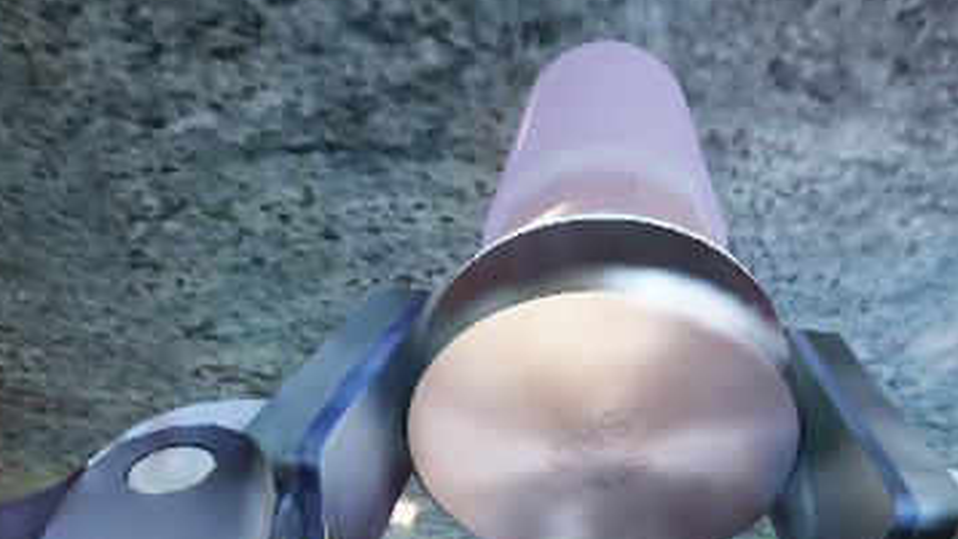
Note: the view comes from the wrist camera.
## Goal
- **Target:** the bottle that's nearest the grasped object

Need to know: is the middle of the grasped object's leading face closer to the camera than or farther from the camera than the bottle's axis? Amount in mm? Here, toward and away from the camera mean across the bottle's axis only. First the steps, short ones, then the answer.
Leading end at [602, 377], bottle at [603, 313]
Gap along the axis ≈ 21.4 mm
Pushed straight on, it lands at [603, 288]
Its miss has a component of 25.2 px closer to the camera
Scale that way ≈ 5.49 px/mm
Offset = 25.2 / 5.49 = 4.6 mm
Final answer: closer, 4.6 mm
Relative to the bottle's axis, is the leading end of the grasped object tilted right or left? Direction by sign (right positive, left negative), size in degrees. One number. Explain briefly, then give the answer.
Leading end at [602, 377]
10 mm back along its center line: [601, 432]
If it were straight, that would be at [601, 432]
The difference has a component of 0.1 px right
At about 8.74 px/mm, that's 0.1 / 8.74 = 0.0 mm
Its rear end leans asin(0.0 / 10) = 0° that way
Final answer: 0
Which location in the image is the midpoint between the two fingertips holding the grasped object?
[600, 364]
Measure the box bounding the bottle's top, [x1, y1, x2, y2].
[481, 199, 726, 404]
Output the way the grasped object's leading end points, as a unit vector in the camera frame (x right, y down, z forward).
[0.03, -0.63, 0.78]
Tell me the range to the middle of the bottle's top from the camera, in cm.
10.1 cm
